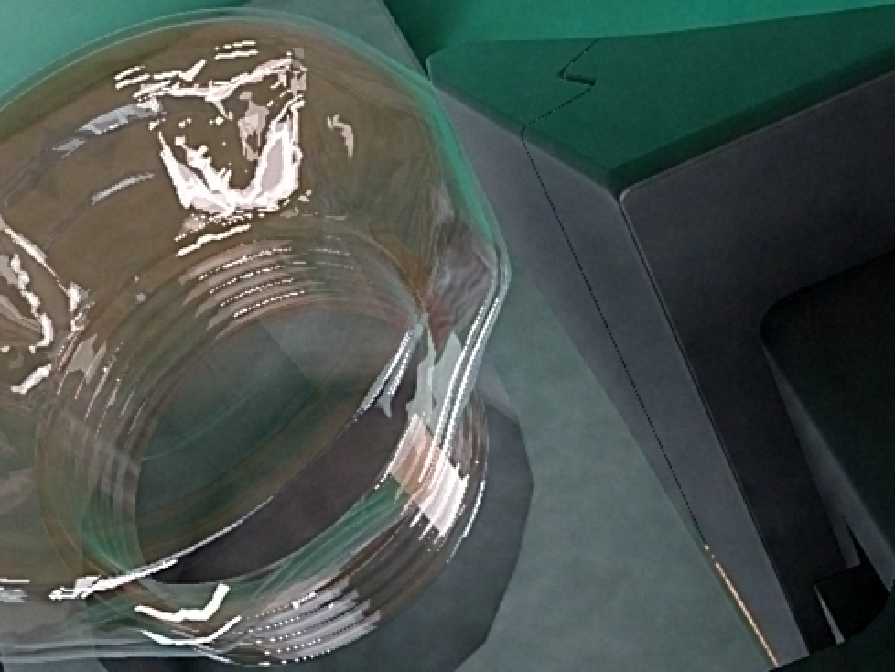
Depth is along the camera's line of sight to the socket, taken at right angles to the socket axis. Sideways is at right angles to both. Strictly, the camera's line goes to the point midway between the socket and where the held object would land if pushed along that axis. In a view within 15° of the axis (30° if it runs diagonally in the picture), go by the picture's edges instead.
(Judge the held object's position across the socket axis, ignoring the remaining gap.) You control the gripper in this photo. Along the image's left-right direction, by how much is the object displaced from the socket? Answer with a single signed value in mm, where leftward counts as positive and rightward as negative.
-3.1 mm
